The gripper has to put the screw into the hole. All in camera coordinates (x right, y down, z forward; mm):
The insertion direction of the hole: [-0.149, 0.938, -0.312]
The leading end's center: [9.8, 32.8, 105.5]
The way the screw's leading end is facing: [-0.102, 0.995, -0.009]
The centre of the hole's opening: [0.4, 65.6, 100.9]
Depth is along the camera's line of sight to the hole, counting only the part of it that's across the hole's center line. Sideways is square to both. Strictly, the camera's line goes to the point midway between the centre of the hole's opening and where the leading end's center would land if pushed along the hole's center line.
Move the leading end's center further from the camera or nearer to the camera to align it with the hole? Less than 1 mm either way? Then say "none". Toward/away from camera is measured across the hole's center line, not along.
further

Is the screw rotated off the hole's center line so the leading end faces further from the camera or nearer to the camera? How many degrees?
further, 17.9°

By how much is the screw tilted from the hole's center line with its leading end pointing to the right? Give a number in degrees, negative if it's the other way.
1.2

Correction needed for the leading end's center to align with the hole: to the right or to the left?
left
